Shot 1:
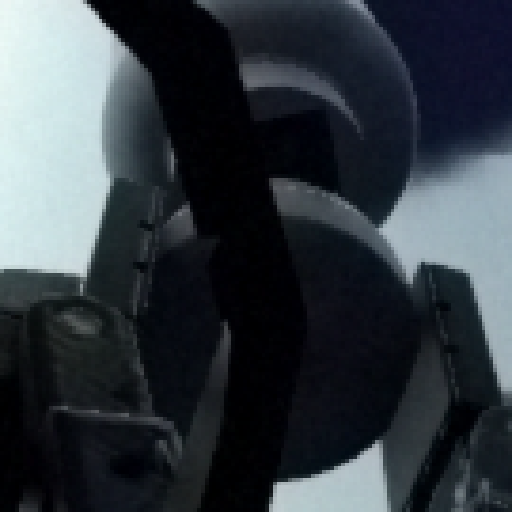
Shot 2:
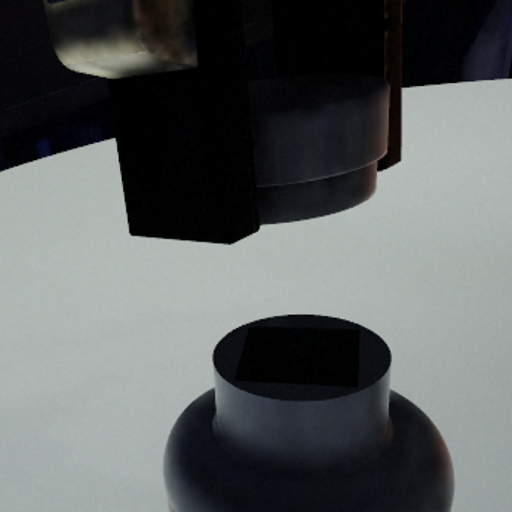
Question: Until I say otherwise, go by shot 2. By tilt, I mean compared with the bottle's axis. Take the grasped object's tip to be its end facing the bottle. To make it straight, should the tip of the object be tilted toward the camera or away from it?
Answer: The tip should be tilted 3° away from the camera.
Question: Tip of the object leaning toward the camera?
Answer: Yes
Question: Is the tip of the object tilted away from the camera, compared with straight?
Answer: No
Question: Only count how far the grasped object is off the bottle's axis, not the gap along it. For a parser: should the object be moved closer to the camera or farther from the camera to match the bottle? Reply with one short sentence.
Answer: It should be moved closer to the camera.
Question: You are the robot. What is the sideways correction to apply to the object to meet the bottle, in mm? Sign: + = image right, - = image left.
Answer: +5 mm
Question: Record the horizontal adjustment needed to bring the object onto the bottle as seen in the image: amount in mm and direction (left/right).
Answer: 5 mm right
